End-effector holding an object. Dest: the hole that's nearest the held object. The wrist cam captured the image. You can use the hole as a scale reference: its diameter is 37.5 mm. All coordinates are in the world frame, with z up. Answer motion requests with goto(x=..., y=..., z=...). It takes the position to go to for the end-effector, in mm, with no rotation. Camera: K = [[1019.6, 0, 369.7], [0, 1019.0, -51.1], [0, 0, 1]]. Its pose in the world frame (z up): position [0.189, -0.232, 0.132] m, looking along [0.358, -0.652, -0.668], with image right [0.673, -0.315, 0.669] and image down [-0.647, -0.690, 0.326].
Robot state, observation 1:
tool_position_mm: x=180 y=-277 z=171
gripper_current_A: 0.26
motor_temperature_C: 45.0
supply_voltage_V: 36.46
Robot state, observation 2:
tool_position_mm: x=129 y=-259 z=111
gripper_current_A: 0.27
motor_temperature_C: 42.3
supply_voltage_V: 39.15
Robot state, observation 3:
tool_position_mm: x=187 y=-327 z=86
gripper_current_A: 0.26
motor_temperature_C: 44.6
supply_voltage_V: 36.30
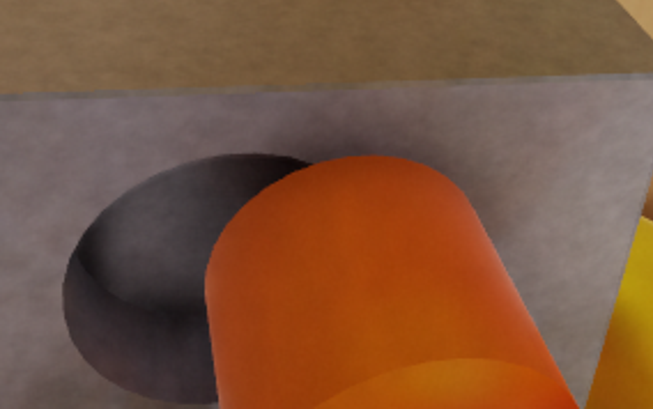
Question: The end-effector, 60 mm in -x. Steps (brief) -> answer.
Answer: Now at x=187 y=-327 z=86
Move by x=-60 y=0 z=0
x: 187 - 60 = 127
y: -327 + 0 = -327
z: 86 + 0 = 86
So: goto(x=127, y=-327, z=86)
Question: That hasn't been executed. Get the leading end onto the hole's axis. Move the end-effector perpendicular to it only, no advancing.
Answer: goto(x=176, y=-322, z=79)
